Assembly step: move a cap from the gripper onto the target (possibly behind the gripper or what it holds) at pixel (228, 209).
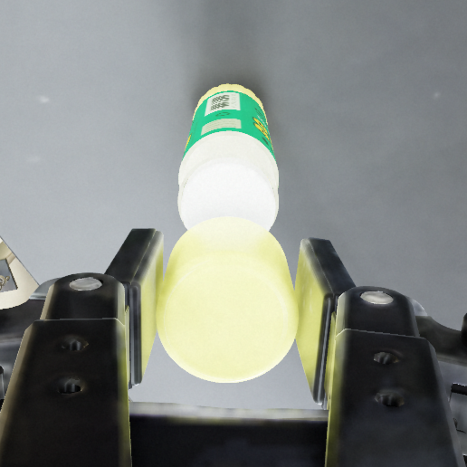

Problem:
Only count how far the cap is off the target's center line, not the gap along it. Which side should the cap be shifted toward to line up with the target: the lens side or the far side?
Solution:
the lens side
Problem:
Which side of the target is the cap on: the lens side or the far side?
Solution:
the far side
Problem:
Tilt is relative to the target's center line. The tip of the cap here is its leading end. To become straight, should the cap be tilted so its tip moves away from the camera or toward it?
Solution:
It should be tilted so its tip moves toward the camera.
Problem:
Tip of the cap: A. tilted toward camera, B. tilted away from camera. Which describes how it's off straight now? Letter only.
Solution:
B
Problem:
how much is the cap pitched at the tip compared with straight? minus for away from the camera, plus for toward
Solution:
-6°
